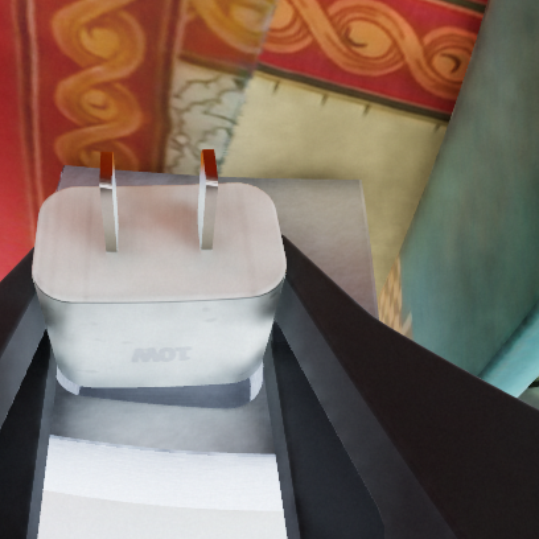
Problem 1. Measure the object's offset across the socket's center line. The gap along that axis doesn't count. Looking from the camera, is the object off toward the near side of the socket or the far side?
Far side

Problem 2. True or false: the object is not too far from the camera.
False

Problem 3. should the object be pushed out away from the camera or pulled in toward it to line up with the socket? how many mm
pulled in toward the camera, 1.6 mm

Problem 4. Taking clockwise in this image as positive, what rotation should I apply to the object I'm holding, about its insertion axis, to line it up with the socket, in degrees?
+8°

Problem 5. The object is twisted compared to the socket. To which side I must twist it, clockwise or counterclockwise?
Clockwise

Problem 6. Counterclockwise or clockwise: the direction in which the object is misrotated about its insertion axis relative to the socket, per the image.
counterclockwise
